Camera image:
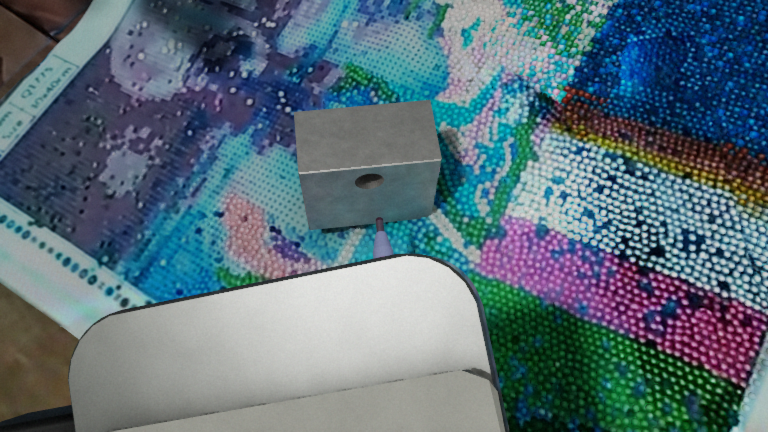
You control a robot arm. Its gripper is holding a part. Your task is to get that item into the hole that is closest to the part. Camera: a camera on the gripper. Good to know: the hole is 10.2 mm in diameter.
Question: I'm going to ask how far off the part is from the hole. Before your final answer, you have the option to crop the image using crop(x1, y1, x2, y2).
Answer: crop(310, 140, 430, 260)
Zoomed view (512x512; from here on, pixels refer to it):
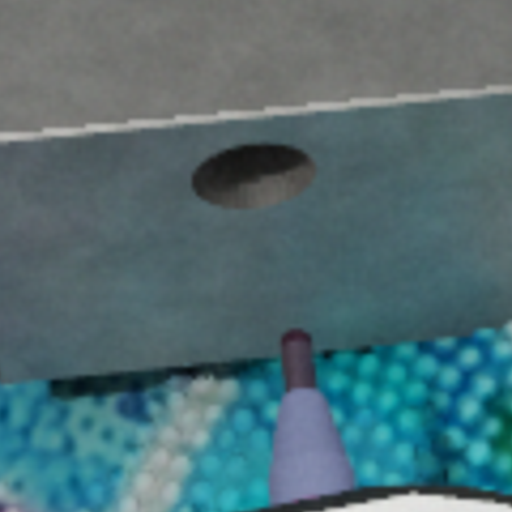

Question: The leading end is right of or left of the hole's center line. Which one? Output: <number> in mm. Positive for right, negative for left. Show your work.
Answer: Leading end at [295, 336], hole at [254, 176]
Gap along the axis ≈ 15.1 mm
Pushed straight in, it lands at [272, 171]
Its miss has a component of 19.2 px right
Scale that way ≈ 12.39 px/mm
Offset = 19.2 / 12.39 = 1.5 mm
=> 1.5

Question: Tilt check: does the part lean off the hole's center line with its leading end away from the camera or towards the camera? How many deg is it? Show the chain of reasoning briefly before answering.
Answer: If it were straight, the part would be seen about 63° from end-on
It's seen about 57° from end-on
Its back end leans 63 - 57 = 6° towards the camera, so its leading end points away from the camera
=> Away, 6°
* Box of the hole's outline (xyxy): [191, 143, 316, 208]
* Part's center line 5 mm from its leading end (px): [301, 390]
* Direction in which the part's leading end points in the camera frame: [-0.10, -0.83, 0.55]
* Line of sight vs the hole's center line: 59°
